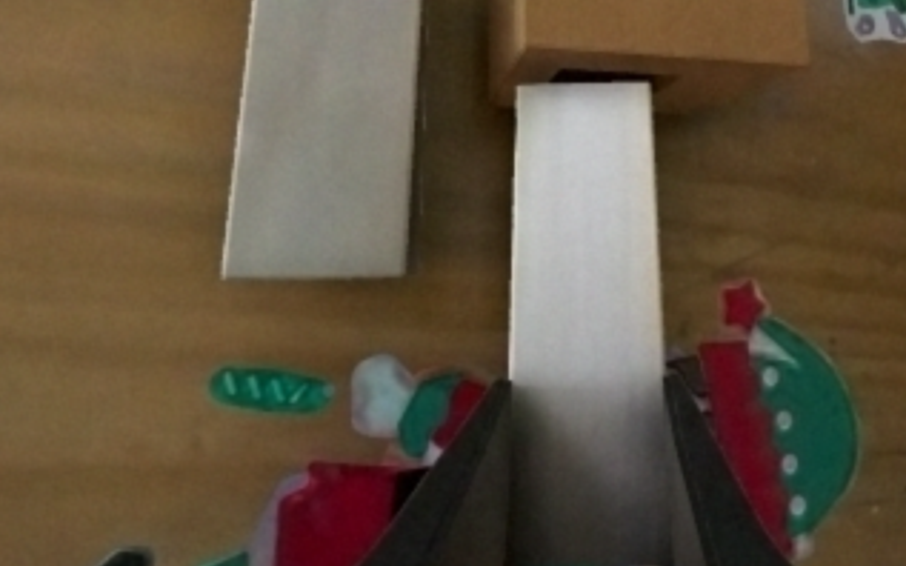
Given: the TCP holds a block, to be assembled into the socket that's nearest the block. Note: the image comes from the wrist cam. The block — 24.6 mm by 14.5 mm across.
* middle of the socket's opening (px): [612, 82]
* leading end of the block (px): [584, 96]
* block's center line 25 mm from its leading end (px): [586, 225]
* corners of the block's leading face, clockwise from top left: [515, 82], [651, 80], [646, 108], [525, 111]
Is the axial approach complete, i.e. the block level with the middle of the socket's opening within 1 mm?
no
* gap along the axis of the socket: 5.0 mm
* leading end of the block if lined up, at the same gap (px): [612, 105]
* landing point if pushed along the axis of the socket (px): [584, 71]
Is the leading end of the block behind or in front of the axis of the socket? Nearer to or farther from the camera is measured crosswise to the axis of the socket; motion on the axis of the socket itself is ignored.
in front
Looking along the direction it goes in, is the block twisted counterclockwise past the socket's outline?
Yes.
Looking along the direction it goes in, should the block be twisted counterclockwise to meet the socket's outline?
No.
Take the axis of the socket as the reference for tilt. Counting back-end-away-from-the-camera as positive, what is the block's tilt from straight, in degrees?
-9 degrees
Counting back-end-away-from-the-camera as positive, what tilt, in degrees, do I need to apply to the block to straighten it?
9 degrees
